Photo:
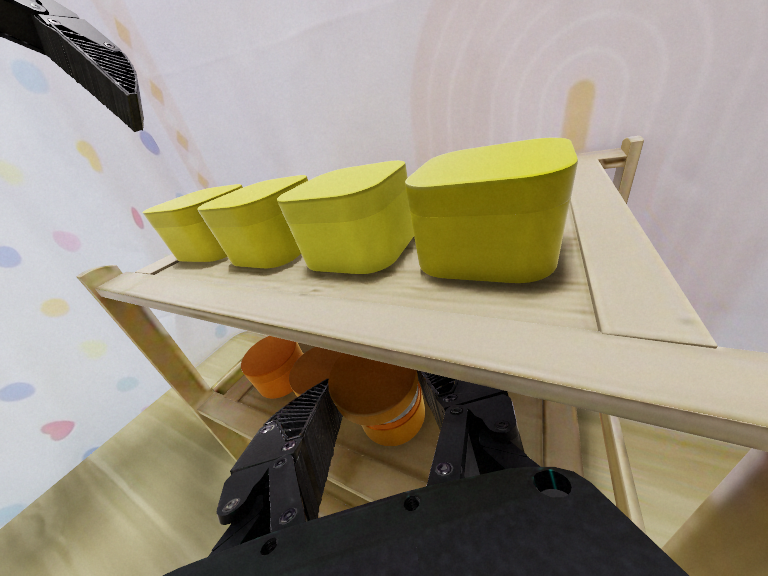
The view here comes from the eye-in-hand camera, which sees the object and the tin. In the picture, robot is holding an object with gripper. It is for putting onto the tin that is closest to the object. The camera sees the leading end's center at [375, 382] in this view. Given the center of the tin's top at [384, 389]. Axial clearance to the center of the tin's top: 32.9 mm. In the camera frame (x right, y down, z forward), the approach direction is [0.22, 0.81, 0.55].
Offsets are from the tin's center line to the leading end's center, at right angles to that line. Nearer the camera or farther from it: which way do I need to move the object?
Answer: Farther from it.

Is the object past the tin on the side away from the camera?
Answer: No

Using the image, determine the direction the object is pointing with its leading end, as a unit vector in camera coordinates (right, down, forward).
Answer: [0.21, 0.79, 0.58]

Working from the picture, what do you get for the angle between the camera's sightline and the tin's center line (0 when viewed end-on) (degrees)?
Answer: 37

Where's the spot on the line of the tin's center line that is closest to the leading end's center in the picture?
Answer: [374, 360]

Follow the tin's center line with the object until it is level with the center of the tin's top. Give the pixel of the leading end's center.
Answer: [386, 412]
